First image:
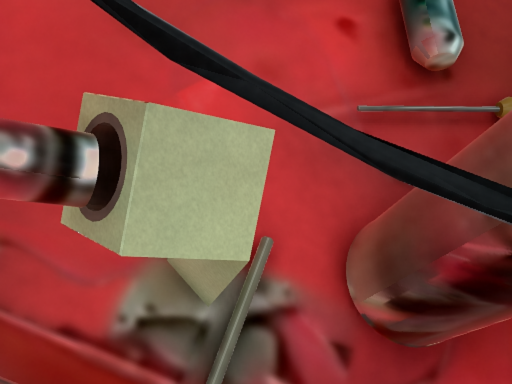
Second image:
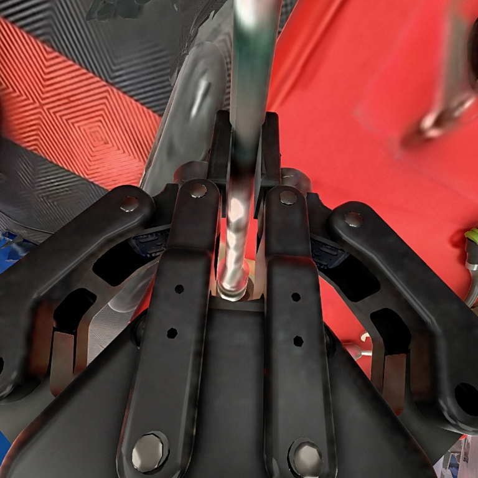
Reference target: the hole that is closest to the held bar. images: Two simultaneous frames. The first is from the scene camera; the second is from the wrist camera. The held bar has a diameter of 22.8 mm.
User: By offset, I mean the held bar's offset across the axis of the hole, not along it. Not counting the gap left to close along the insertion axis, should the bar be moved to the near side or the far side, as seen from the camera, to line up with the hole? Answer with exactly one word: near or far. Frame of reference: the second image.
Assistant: near

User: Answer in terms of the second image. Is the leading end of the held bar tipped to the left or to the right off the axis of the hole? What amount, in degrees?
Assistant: left, 6.1 degrees

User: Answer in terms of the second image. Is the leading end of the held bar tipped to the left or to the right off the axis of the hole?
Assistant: left

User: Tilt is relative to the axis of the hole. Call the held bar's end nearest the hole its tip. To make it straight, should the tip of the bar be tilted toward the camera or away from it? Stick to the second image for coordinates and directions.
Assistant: The tip should be tilted 7.0° away from the camera.

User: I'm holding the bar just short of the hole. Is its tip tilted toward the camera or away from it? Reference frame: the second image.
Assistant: Toward the camera.

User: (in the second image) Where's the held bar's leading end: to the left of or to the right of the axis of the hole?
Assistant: left
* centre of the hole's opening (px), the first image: (98, 166)
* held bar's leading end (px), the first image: (86, 170)
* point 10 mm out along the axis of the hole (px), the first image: (68, 162)
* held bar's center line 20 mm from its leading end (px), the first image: (18, 160)
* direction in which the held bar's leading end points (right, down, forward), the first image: [0.84, 0.12, 0.53]
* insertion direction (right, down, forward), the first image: [0.75, 0.10, 0.65]
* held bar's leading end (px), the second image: (231, 287)
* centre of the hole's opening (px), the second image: (233, 290)
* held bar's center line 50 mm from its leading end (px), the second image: (235, 252)
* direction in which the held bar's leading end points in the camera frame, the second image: [-0.06, 0.61, 0.79]
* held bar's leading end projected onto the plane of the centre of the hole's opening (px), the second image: (232, 289)
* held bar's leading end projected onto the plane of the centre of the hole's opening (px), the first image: (98, 172)
